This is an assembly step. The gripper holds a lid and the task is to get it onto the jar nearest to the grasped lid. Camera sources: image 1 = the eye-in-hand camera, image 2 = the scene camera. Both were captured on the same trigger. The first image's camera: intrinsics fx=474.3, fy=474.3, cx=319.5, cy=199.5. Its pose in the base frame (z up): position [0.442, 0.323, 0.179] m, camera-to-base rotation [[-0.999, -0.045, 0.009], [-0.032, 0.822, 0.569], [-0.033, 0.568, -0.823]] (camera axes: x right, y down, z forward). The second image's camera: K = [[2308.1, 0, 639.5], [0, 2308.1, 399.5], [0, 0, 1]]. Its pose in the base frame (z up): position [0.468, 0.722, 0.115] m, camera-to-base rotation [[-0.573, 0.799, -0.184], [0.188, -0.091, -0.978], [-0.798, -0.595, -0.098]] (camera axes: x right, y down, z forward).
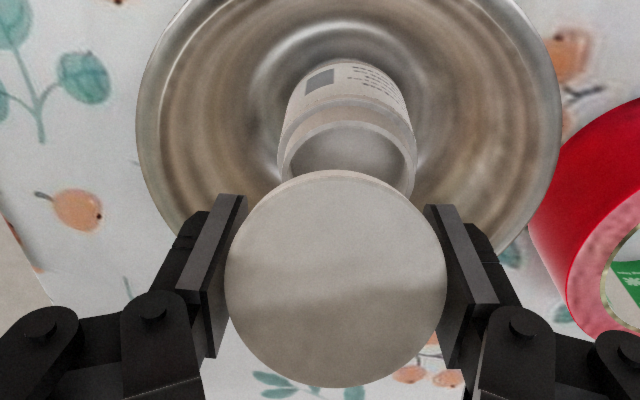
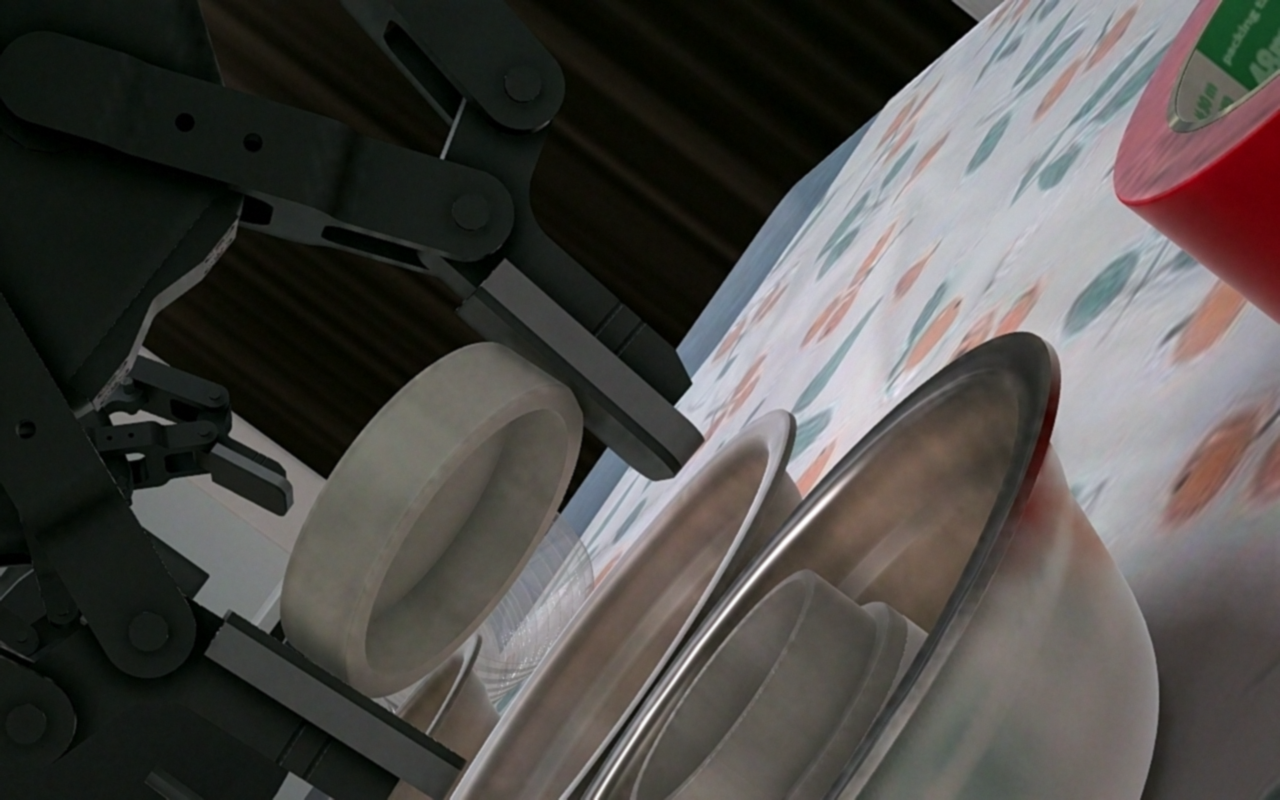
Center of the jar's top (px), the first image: [347, 181]
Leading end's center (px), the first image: [334, 270]
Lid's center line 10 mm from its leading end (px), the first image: [335, 284]
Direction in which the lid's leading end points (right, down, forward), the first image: [0.00, -0.18, 0.98]
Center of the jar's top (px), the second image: [719, 692]
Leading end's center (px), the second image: [470, 544]
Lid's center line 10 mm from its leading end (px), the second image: [414, 505]
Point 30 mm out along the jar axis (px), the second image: [547, 566]
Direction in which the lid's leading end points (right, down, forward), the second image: [0.79, 0.52, -0.32]
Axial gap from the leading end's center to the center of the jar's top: 40.6 mm
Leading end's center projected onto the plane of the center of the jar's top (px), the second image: [705, 716]
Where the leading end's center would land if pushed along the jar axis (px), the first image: [335, 183]

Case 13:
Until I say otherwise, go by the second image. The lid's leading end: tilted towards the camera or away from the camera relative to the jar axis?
Towards

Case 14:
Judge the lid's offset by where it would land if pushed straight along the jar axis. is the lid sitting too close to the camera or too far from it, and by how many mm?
too close to the camera, 1.2 mm

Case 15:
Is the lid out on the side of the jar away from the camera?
No

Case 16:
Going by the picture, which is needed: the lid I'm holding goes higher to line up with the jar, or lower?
higher

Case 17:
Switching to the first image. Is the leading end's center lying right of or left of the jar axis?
Left

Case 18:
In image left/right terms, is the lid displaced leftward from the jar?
Yes
